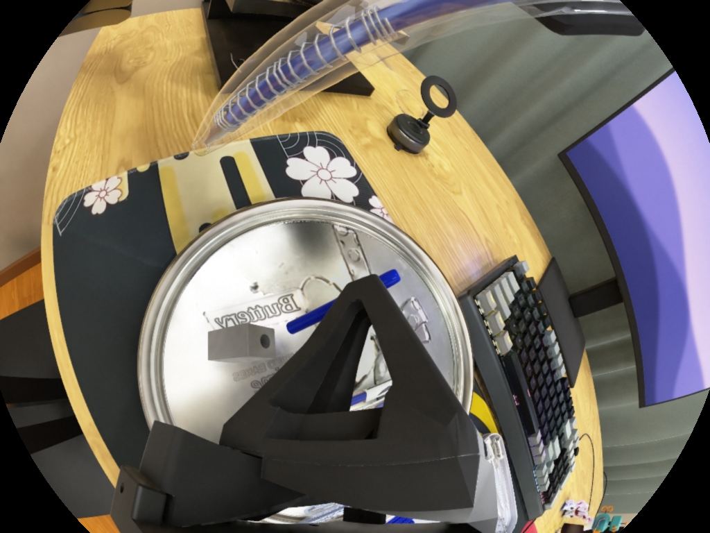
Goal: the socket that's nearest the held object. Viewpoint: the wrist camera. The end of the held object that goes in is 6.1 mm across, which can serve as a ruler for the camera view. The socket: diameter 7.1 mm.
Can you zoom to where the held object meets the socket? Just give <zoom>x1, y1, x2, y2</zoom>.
<zoom>230, 290, 340, 400</zoom>
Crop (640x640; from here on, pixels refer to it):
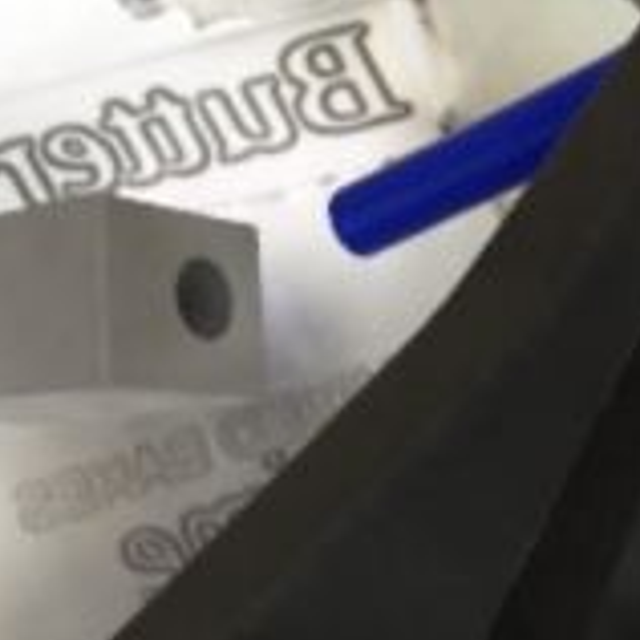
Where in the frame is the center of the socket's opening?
[204, 298]
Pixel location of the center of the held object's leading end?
[350, 224]
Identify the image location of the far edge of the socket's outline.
[231, 293]
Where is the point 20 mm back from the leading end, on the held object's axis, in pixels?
[555, 124]
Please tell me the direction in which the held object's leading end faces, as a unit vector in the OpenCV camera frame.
[-0.86, 0.46, 0.20]
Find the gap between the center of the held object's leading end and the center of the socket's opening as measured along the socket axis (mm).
14.6 mm
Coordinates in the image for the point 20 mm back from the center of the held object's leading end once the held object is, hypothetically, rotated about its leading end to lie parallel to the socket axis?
[562, 179]
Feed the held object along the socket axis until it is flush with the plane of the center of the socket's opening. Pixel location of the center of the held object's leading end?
[218, 251]
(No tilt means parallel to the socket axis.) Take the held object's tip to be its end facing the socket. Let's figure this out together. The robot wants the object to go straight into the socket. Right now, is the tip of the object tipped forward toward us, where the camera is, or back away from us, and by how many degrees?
Forward toward us, 5 degrees.
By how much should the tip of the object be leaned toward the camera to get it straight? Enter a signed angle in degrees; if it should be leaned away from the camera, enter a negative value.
-5°
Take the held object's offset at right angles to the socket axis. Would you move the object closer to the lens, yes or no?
Yes
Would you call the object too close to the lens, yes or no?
No
